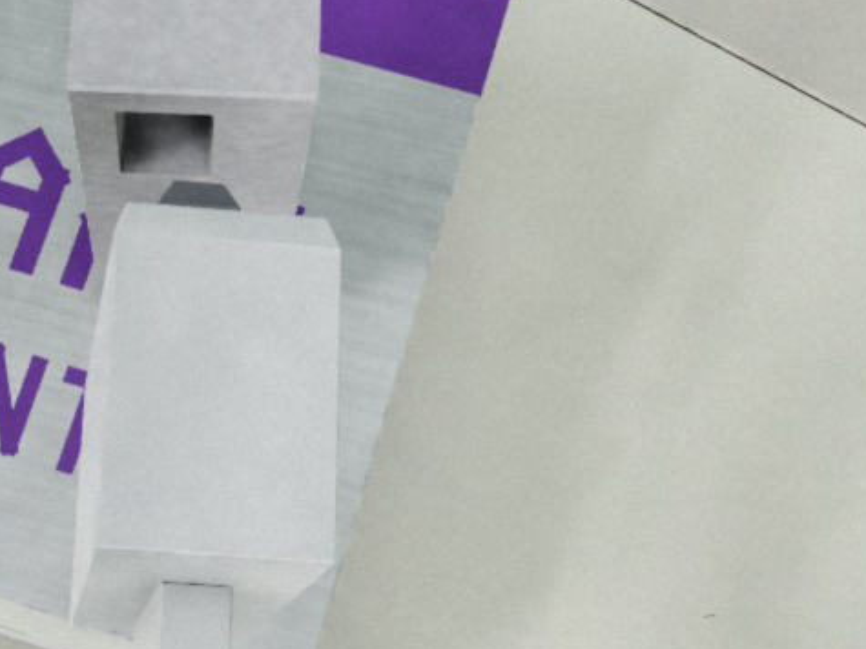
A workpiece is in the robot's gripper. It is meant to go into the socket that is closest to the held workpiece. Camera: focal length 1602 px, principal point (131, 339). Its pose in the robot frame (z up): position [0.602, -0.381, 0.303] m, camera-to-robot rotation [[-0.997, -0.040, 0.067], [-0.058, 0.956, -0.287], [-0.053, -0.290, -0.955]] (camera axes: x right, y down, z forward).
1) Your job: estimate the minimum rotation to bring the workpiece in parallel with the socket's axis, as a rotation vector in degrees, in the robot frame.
[-1, 0, 0]
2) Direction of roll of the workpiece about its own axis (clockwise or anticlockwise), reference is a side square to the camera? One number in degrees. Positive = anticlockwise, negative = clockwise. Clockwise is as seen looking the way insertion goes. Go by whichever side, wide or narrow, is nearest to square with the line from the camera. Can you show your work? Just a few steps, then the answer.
Across its leading end, its midline runs from (159, 199) to (224, 205)
Square to the camera, that would run from (159, 201) to (224, 203)
So it's rolled about 6° clockwise
=> -6
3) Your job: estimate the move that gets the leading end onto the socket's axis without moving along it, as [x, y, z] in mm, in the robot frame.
[3.5, 0.0, -8.7]
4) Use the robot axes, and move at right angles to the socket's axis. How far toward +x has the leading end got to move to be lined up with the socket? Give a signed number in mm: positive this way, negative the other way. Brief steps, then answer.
Move to the right ≈ -3.1 mm, along [-1.00, 0.00, -0.05]
Move further from the camera ≈ 8.9 mm, along [0.05, 0.00, -1.00]
x: -3.1 × -1.0 + 8.9 × 0.05 = 3.5 mm
=> 3.5
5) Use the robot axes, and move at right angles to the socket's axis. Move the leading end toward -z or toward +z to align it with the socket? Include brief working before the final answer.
Move to the right ≈ -3.1 mm, along [-1.00, 0.00, -0.05]
Move further from the camera ≈ 8.9 mm, along [0.05, 0.00, -1.00]
z: -3.1 × -0.05 + 8.9 × -1.0 = -8.7 mm
=> -z
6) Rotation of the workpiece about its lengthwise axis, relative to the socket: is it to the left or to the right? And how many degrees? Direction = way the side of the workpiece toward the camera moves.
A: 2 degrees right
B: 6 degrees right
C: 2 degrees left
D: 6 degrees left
B
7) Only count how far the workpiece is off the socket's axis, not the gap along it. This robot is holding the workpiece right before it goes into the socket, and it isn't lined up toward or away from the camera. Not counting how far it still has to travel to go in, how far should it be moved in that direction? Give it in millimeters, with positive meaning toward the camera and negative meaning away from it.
-8.9 mm
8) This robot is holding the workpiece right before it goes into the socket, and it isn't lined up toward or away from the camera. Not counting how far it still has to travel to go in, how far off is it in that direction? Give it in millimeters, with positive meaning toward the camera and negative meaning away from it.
+8.9 mm
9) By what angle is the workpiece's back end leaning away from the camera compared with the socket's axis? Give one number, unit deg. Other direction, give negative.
-1
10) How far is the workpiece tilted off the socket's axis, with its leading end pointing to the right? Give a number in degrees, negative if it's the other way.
0
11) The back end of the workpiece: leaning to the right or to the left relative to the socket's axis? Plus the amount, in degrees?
0 degrees
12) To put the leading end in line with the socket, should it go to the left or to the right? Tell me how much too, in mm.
3.1 mm left
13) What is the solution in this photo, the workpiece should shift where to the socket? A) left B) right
A
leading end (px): (192, 202)
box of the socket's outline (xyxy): [114, 111, 213, 176]
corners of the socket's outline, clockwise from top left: (114, 111), (213, 115), (210, 176), (120, 172)
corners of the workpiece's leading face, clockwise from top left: (165, 174), (233, 180), (216, 228), (153, 223)
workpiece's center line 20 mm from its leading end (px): (183, 395)
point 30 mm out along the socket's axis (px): (149, 418)
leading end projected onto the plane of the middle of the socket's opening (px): (196, 111)
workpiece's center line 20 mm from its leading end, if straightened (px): (182, 396)
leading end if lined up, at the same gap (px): (159, 232)
